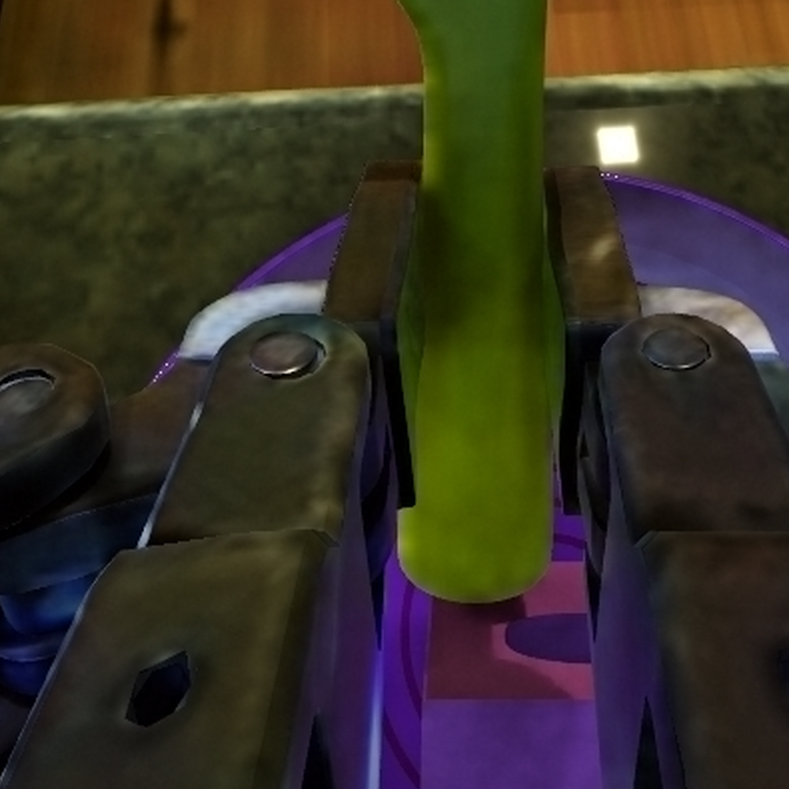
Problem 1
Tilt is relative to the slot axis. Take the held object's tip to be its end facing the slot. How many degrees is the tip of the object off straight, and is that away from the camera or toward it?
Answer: 20°, away from the camera
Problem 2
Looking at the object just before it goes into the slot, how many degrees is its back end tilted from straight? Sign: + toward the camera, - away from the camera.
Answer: +20°
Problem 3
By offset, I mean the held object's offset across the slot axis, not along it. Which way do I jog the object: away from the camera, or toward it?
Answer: toward
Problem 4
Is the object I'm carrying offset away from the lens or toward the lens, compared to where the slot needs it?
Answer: It's offset away from the lens.
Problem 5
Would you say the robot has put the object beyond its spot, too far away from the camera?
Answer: Yes
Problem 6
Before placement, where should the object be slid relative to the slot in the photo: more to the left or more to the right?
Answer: It should be slid more to the right.
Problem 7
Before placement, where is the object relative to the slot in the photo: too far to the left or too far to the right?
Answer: It's too far to the left.
